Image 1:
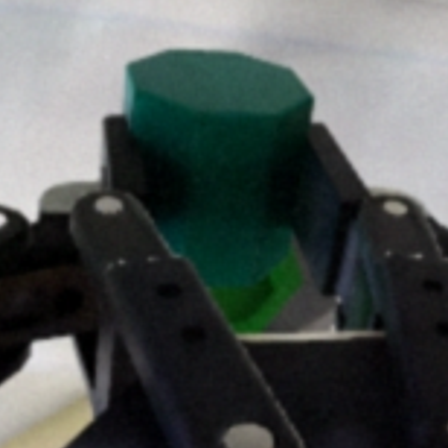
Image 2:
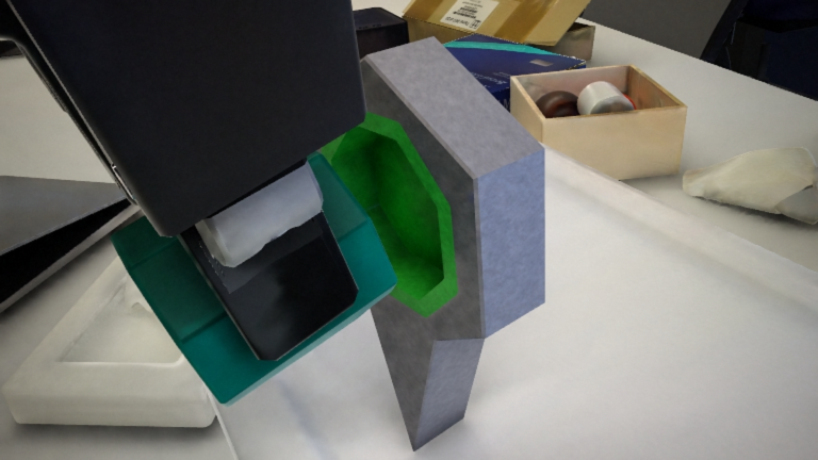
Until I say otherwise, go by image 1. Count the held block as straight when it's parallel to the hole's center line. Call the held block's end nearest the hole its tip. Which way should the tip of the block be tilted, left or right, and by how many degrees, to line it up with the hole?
Right, 2 degrees
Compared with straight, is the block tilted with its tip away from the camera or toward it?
It's tilted with its tip toward the camera.
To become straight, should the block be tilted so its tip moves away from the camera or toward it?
It should be tilted so its tip moves away from the camera.
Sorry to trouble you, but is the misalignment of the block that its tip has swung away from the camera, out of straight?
No
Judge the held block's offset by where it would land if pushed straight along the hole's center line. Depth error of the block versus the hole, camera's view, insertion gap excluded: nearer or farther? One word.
nearer
